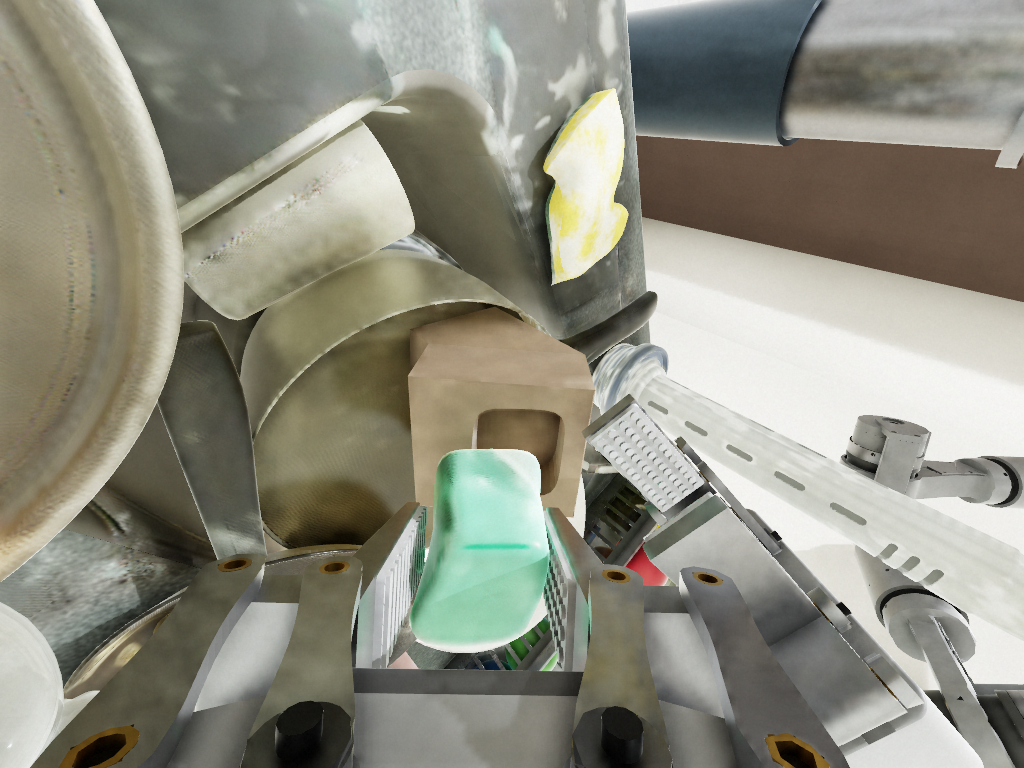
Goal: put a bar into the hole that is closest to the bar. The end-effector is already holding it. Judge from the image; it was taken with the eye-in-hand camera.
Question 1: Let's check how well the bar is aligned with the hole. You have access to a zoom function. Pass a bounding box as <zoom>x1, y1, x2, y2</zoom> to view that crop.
<zoom>320, 390, 670, 740</zoom>
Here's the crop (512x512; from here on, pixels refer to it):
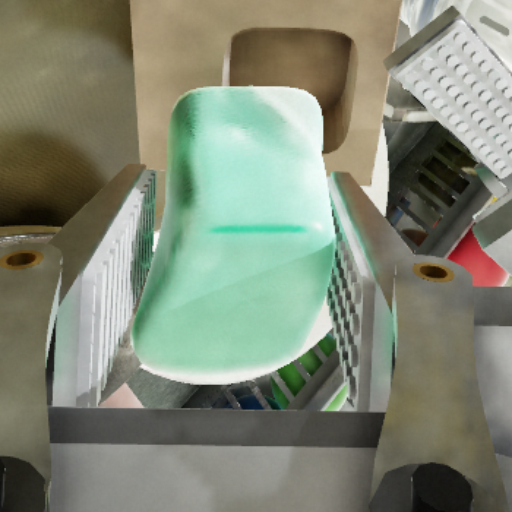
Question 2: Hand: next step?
Swing the bar's back end 3° to the left and 4° further from the camera, pivoting on its leading end. Move the bar 10 mm to the right and 1 mm nearer to the camera. Then push it straight in.
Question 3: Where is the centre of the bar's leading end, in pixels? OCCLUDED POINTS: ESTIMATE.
[243, 160]
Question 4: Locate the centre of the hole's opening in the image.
[286, 93]
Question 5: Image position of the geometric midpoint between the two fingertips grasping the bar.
[236, 216]
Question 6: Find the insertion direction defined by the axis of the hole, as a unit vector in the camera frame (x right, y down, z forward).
[0.05, -0.45, 0.89]
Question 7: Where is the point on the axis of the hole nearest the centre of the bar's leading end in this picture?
[282, 160]
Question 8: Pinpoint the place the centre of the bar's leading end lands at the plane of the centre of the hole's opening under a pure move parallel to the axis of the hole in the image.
[253, 93]
